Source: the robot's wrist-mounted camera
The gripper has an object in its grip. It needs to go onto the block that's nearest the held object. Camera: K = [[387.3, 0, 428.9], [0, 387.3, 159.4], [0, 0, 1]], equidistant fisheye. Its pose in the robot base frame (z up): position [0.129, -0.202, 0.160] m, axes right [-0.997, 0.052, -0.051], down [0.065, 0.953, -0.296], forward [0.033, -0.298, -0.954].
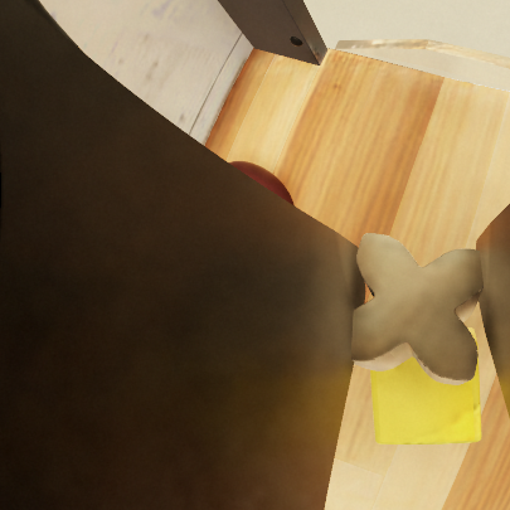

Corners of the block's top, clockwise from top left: [367, 345], [476, 341], [481, 443], [375, 445]
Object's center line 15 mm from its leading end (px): [416, 315]
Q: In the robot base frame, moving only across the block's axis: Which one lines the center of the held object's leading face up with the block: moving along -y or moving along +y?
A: +y
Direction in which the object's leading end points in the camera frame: [0.01, 0.57, 0.82]
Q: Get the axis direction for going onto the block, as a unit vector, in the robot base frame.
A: [0.00, 0.00, -1.00]
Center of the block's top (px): [424, 397]
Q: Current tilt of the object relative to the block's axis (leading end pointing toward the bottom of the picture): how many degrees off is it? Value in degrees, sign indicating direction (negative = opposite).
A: 18
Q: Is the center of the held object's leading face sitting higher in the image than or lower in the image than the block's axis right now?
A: Higher
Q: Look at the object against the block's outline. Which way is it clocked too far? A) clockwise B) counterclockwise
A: A
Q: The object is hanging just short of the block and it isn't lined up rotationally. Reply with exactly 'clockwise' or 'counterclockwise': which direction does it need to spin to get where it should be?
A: counterclockwise
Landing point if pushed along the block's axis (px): [421, 323]
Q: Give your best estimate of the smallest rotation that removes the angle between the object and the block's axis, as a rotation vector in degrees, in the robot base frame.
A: [-17, 3, 0]
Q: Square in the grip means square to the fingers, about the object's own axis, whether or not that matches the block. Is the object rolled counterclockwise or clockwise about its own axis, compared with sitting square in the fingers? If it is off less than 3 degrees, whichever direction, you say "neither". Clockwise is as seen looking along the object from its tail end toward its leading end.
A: Clockwise
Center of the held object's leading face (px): [418, 328]
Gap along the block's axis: 9.2 mm
